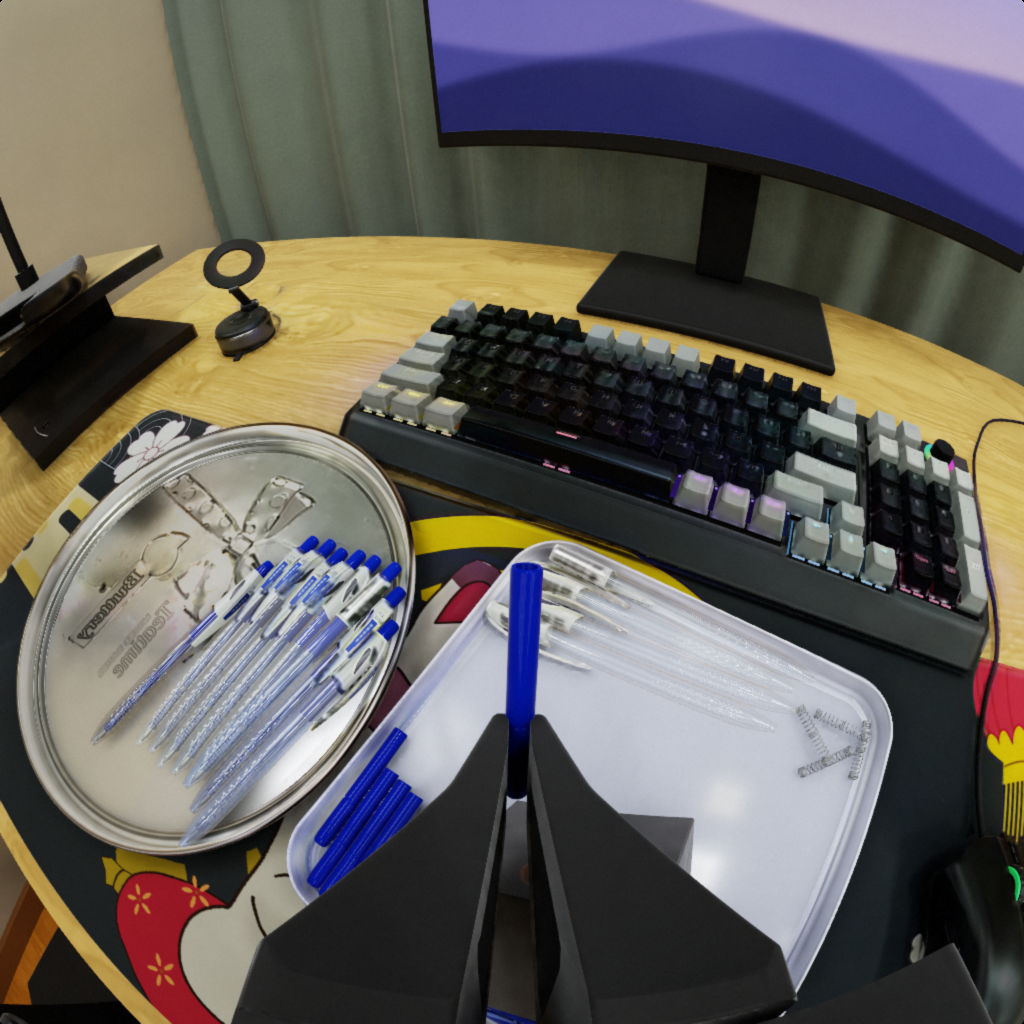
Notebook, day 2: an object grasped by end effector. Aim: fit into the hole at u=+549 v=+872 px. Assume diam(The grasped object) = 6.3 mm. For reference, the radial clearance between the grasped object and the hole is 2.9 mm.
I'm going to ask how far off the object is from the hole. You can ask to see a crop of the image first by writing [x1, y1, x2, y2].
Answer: [320, 670, 630, 980]
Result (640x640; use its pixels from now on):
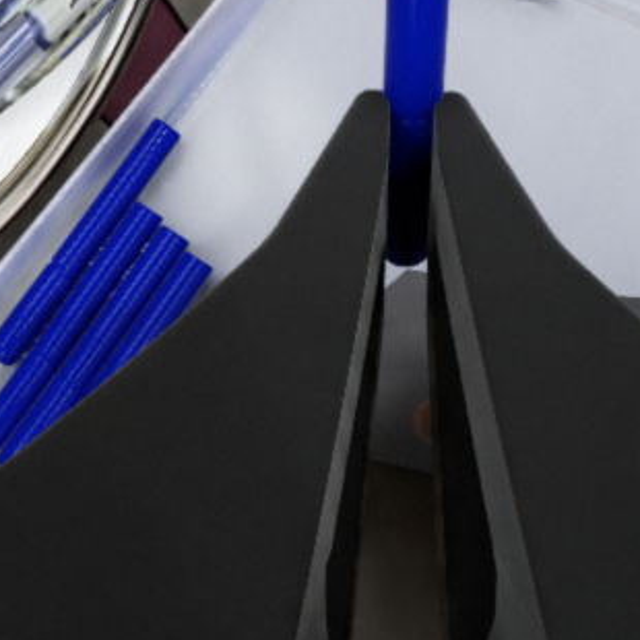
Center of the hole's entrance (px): (473, 417)
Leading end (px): (405, 254)
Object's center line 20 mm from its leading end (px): (412, 116)
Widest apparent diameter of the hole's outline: 110 px
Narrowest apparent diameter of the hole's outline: 57 px
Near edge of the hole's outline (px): (476, 447)
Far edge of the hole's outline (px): (470, 390)
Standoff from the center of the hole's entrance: 19.0 mm
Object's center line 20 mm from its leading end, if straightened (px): (394, 91)
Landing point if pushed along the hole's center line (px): (414, 389)
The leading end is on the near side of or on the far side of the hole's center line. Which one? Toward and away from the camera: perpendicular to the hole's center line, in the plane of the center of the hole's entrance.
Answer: Far side
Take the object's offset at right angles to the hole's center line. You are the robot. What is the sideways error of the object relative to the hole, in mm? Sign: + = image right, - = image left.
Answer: -6.5 mm
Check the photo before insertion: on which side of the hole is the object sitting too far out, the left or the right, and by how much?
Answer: The left, 6.5 mm
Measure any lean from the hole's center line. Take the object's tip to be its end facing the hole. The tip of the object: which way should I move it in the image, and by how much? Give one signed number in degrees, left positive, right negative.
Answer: -5°
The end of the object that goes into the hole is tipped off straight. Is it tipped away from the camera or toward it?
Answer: away
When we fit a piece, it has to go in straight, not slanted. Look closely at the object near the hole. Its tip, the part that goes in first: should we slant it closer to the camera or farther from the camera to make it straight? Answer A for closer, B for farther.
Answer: A
